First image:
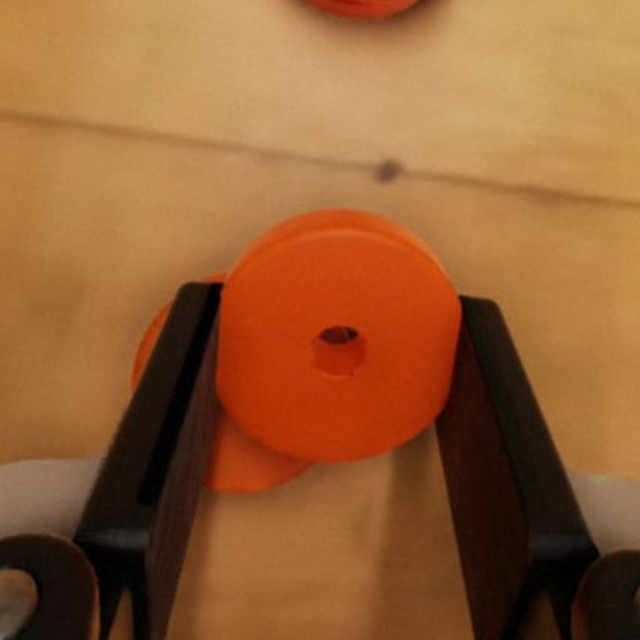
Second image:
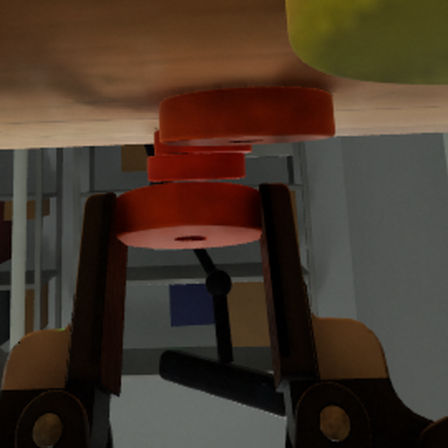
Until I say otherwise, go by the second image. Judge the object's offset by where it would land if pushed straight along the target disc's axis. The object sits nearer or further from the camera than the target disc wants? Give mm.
Further, 14.2 mm.
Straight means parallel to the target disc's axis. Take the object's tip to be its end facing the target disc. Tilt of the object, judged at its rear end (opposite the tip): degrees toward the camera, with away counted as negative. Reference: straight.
15°
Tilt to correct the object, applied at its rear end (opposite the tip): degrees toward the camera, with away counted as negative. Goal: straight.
-15°
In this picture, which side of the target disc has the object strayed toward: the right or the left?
It has strayed toward the left.
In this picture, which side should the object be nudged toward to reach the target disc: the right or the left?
It should be nudged toward the right.
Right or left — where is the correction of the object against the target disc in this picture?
Right
